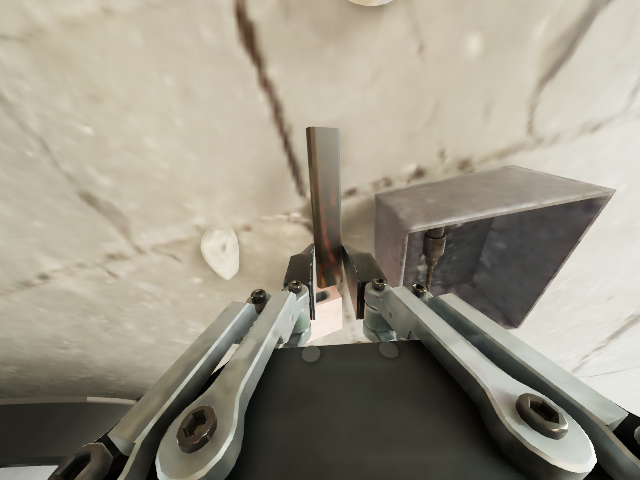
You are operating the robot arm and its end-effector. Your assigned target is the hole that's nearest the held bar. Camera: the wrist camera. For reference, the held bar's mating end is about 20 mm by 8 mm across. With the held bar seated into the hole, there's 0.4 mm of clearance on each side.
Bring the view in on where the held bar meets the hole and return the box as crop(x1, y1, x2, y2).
crop(250, 160, 430, 340)
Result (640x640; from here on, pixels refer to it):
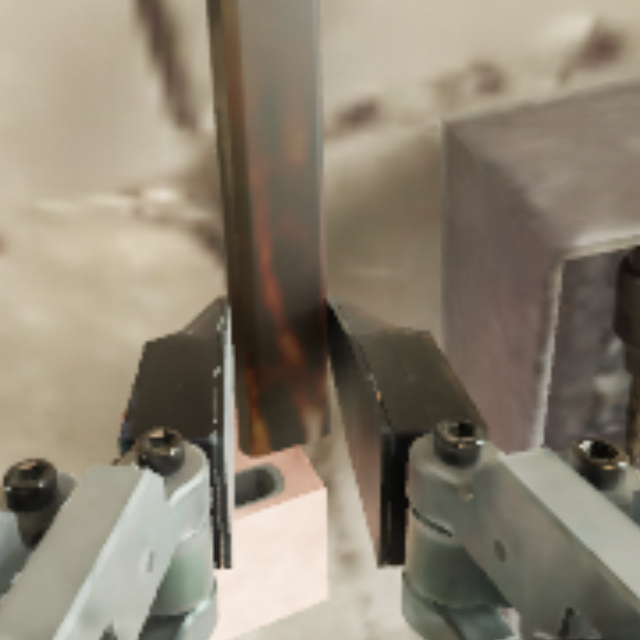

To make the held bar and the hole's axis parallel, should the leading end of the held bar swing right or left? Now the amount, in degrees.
2° right

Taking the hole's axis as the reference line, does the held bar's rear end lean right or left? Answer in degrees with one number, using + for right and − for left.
2

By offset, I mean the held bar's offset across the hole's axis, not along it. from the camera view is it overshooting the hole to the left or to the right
to the right

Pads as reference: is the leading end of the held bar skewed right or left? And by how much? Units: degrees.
1° right

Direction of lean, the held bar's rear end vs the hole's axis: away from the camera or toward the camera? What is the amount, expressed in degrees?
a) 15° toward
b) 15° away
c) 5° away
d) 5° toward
b

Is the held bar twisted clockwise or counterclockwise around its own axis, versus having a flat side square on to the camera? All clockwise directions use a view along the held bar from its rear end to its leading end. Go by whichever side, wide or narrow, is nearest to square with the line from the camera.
Counterclockwise

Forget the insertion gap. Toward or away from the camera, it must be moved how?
Away from the camera

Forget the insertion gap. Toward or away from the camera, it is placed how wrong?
Too much toward the camera

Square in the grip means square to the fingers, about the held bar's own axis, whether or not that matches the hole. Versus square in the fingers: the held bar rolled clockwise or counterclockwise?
Counterclockwise
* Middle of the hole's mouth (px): (232, 492)
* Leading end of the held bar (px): (284, 438)
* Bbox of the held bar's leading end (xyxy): [237, 420, 329, 458]
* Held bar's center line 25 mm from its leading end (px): (278, 326)
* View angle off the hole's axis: 39°
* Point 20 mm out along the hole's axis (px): (224, 430)
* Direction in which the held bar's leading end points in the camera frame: [0.06, 0.95, 0.32]
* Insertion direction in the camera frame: [0.07, 0.83, 0.56]
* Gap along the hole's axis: 22 mm
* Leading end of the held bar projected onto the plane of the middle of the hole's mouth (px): (288, 506)
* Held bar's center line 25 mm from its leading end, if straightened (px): (278, 344)
